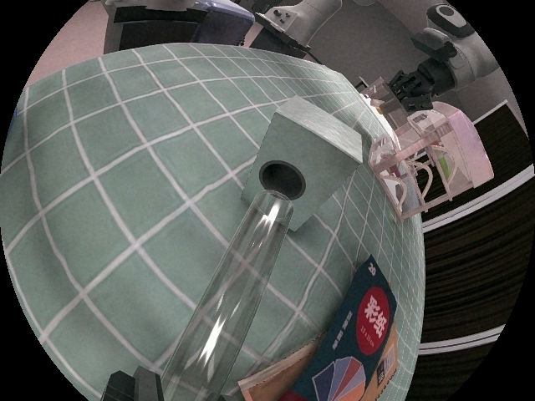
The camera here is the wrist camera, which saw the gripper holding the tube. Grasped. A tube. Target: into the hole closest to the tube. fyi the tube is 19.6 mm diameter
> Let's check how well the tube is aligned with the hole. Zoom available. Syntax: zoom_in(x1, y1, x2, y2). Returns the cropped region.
zoom_in(110, 110, 380, 380)
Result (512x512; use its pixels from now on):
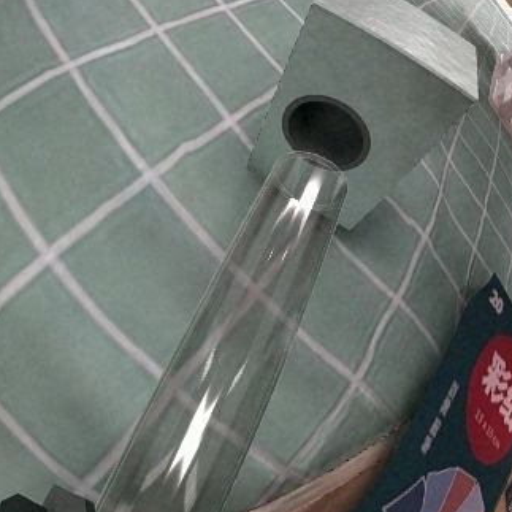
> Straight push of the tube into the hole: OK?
No. Swing the tube's tail end 4° left, pivoting on its leading end. Shift the tube 0.25 cm left and 0.19 cm to the far side. Then guide it straight in.
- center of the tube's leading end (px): [310, 180]
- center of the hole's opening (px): [324, 135]
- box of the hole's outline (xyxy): [287, 101, 363, 166]
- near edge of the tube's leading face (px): [324, 156]
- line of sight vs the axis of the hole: 43°
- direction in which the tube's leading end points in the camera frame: [0.33, -0.69, 0.65]
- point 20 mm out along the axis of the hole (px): [296, 184]
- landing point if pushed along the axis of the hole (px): [334, 135]
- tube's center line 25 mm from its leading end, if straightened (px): [264, 264]
